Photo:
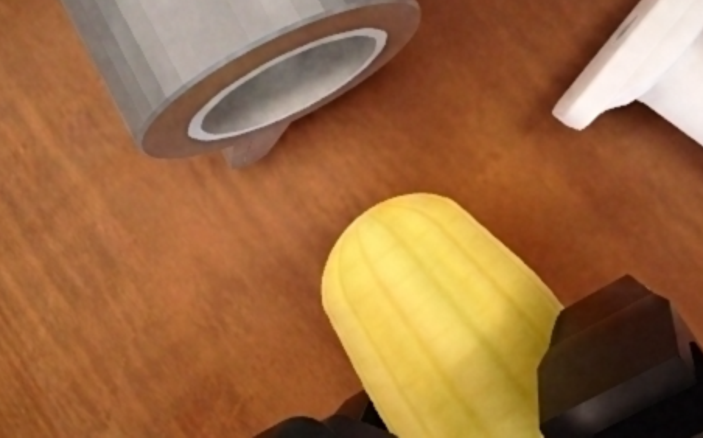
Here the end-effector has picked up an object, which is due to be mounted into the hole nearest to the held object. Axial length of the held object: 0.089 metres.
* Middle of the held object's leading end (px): [363, 213]
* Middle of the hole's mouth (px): [294, 87]
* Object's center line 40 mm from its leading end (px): [503, 403]
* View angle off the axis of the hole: 75°
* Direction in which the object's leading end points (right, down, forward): [-0.60, -0.79, 0.10]
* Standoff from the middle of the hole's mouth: 26 mm
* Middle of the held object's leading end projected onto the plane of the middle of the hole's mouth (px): [293, 86]

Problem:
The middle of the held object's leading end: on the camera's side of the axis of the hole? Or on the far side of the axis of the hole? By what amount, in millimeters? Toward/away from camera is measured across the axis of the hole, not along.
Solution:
Camera's side, 1 mm

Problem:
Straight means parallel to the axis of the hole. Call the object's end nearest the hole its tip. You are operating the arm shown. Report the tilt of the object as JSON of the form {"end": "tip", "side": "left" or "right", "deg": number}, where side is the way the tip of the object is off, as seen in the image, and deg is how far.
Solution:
{"end": "tip", "side": "left", "deg": 7}

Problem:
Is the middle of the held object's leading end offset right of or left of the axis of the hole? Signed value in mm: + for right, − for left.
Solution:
0

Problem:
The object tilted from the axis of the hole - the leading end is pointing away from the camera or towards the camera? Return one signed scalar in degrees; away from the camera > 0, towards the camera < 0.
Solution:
3

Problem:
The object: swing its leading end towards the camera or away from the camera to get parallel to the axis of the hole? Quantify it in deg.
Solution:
Towards, 3°
